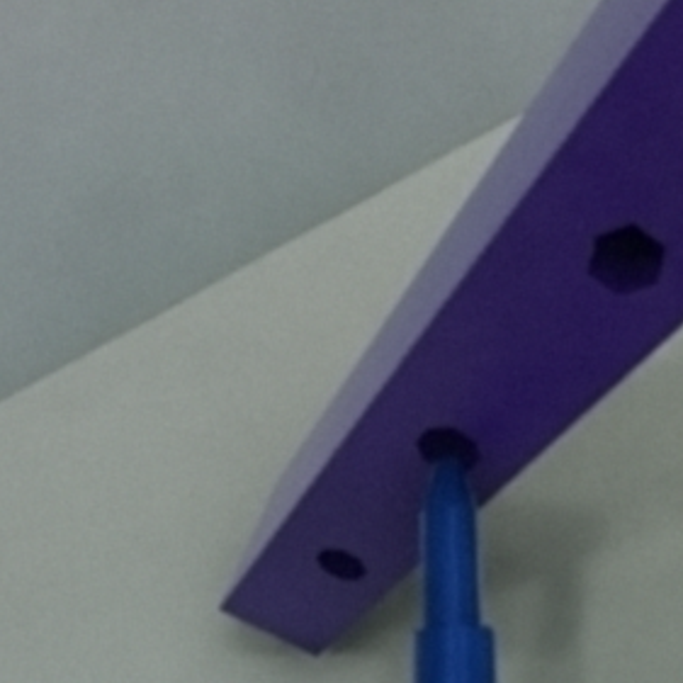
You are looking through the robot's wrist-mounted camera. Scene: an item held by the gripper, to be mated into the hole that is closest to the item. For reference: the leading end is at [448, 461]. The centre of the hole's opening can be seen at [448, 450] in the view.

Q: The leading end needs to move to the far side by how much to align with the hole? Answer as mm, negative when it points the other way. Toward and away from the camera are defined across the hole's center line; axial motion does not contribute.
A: -1.5
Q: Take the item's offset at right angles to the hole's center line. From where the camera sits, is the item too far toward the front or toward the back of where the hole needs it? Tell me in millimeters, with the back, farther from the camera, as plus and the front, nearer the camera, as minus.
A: +1.5 mm
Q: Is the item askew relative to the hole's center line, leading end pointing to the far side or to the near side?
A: near side
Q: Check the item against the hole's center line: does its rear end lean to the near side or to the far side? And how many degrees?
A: far side, 21 degrees
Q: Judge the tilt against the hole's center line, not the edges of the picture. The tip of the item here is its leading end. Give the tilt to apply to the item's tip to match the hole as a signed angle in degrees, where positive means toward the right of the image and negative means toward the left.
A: +19°
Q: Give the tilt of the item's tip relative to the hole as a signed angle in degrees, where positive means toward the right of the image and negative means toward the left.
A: -19°
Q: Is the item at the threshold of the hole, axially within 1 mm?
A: yes
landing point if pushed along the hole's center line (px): [449, 457]
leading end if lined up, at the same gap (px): [447, 454]
